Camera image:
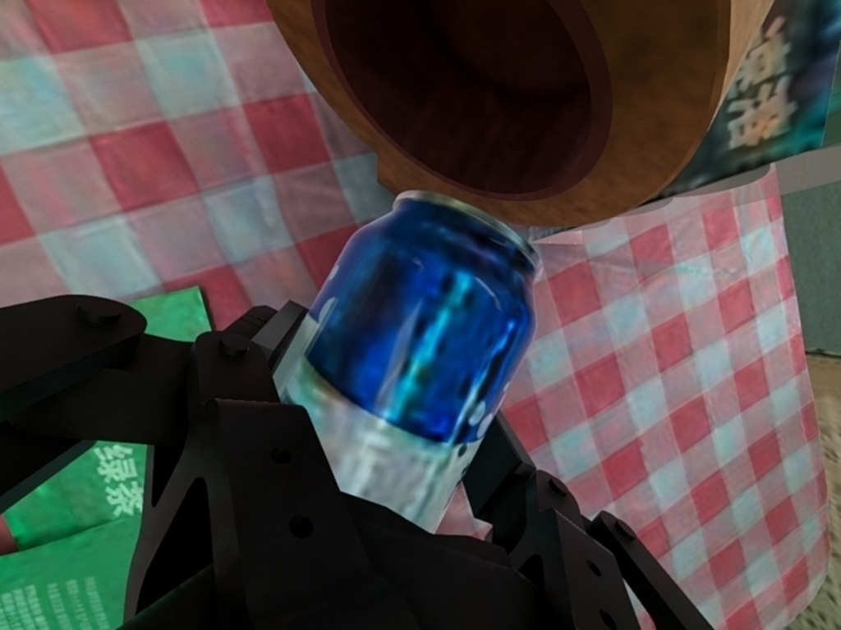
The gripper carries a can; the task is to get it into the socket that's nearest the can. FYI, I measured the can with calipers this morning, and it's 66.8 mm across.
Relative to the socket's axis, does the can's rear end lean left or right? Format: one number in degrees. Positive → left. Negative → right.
-1
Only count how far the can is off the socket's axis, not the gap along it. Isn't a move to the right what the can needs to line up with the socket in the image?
No
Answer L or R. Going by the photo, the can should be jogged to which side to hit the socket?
L
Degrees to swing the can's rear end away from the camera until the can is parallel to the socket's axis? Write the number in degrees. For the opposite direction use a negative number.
0
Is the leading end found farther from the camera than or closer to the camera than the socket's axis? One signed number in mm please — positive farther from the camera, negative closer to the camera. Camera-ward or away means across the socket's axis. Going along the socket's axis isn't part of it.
27
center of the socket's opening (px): (450, 106)
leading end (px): (466, 240)
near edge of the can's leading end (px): (493, 215)
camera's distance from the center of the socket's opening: 9.8 cm
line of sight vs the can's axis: 72°
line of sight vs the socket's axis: 56°
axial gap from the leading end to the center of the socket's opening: 18 mm
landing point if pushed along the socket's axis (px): (492, 194)
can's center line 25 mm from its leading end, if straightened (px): (431, 304)
